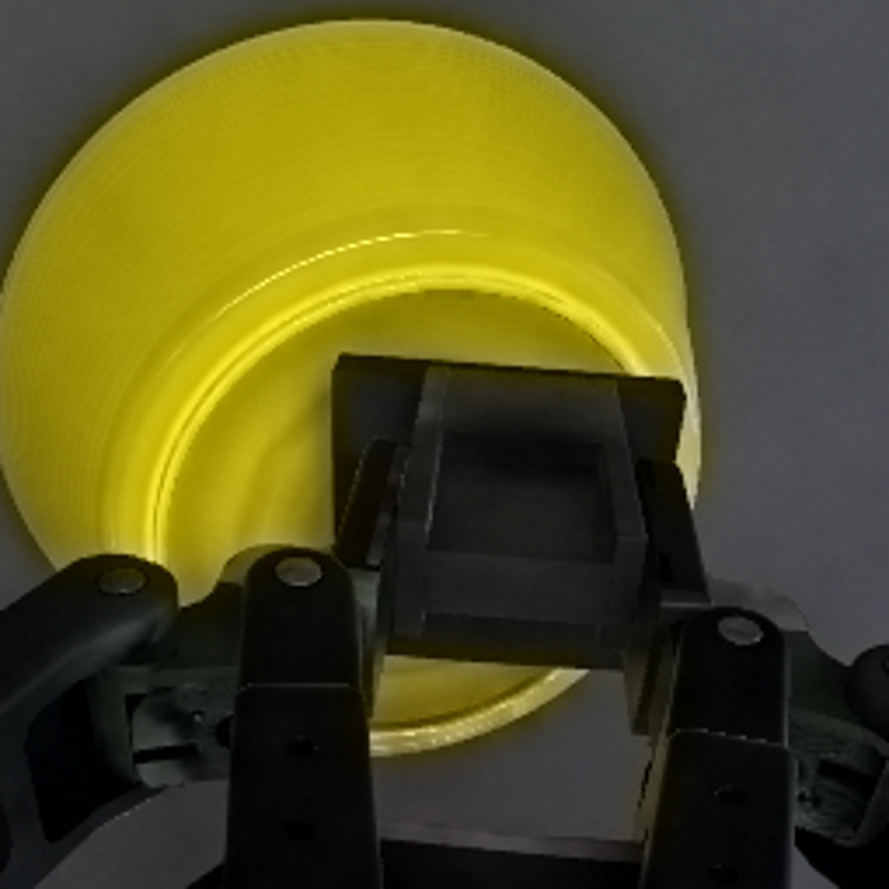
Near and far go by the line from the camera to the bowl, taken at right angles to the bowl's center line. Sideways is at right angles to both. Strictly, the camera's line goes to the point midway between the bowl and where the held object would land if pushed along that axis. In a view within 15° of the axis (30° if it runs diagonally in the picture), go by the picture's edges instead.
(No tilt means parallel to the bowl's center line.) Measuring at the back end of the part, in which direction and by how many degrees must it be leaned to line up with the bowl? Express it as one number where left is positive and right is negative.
-17°

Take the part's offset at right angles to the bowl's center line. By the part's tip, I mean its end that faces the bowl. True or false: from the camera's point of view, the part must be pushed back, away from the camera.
True

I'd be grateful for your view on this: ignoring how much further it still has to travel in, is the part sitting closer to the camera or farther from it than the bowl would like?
closer

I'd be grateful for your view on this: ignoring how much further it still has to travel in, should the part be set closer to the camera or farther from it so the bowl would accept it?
farther

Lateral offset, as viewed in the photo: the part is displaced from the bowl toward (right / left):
Right

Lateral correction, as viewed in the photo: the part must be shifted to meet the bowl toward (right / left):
Left

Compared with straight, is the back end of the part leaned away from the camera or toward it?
Toward the camera

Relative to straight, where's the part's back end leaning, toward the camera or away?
It's leaning toward the camera.
